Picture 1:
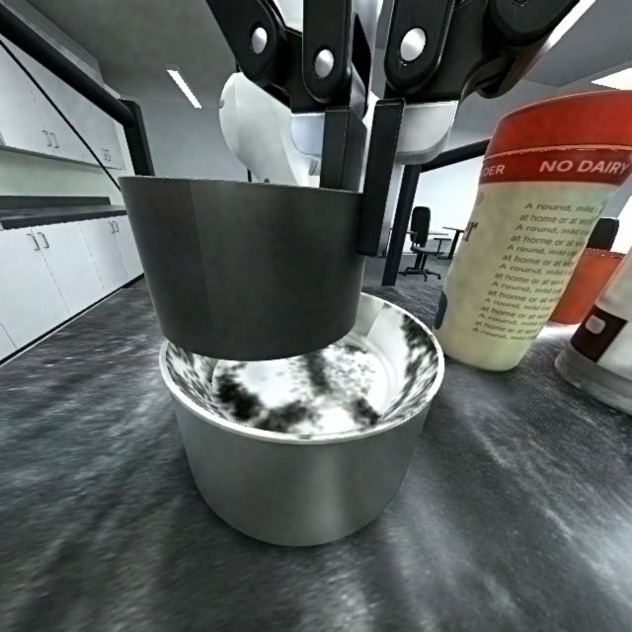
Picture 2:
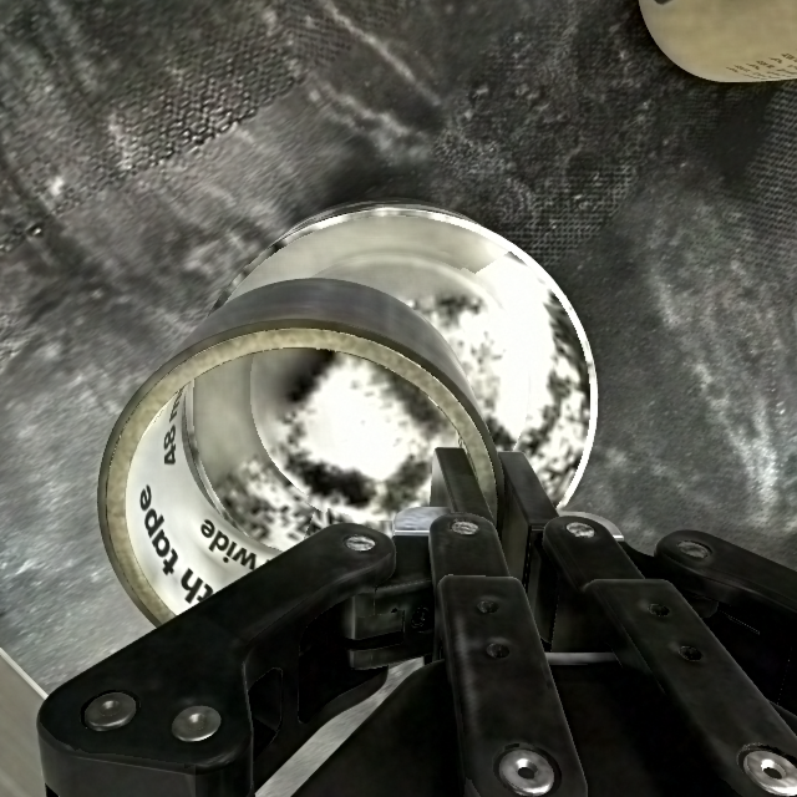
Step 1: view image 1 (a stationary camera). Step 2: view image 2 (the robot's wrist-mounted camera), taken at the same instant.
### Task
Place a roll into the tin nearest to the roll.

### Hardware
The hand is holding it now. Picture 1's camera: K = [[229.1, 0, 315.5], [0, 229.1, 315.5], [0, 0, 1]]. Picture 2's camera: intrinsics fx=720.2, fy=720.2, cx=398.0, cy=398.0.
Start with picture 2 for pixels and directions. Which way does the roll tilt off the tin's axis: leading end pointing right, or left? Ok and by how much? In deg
0°
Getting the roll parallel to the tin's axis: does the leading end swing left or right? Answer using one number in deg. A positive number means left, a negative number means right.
0
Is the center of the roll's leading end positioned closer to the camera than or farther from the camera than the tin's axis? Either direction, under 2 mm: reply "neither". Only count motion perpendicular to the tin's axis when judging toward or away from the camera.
farther
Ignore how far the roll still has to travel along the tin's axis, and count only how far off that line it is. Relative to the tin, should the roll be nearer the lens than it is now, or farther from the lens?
Nearer
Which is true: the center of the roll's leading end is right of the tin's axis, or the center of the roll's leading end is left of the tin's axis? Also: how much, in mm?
left, 20.8 mm
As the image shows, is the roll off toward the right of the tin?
No
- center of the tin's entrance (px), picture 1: [306, 324]
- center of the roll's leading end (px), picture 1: [265, 304]
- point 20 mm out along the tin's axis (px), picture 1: [308, 284]
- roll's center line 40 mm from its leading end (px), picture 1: [261, 214]
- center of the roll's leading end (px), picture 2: [319, 435]
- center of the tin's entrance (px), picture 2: [393, 420]
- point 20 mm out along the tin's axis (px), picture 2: [396, 446]
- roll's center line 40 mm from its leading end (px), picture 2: [308, 500]
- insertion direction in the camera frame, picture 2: [-0.05, -0.31, 0.95]
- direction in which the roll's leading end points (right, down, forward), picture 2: [-0.04, -0.32, 0.95]
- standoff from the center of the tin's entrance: 6.4 mm
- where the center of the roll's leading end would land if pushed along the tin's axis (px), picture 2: [320, 427]
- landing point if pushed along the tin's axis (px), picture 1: [266, 316]
